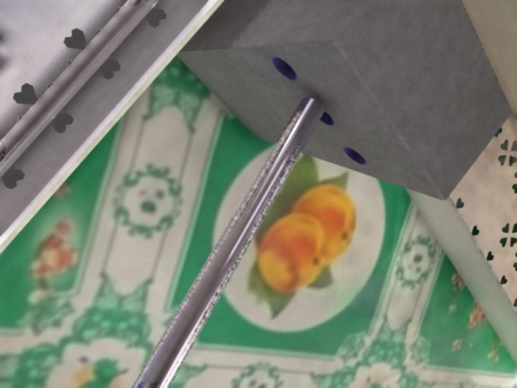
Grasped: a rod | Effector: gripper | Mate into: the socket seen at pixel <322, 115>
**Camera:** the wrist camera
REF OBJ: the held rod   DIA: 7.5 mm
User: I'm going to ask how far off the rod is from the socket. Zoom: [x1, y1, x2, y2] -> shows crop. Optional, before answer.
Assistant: [250, 30, 400, 180]
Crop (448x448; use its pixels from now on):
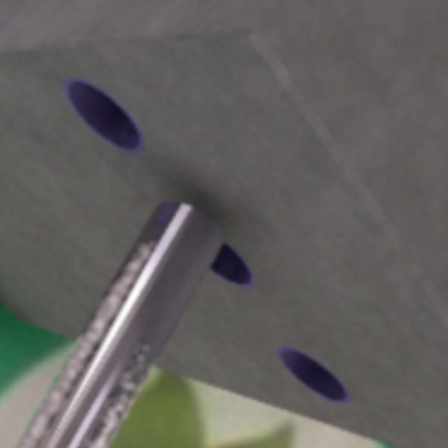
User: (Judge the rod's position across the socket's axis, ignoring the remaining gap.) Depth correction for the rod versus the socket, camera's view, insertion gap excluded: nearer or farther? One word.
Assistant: farther
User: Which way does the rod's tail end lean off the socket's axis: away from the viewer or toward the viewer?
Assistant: Toward
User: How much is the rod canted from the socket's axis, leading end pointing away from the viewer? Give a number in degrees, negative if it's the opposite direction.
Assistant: +12.9
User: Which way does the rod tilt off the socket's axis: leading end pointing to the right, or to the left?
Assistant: Left
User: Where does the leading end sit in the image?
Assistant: (187, 228)
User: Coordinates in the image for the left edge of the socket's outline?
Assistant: (184, 228)
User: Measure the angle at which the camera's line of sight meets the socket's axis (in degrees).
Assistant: 70.8
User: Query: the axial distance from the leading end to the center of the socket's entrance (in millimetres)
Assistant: 3
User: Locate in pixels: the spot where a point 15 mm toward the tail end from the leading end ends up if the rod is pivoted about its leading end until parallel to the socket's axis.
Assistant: (91, 345)
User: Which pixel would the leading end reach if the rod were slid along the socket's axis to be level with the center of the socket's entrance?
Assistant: (206, 206)
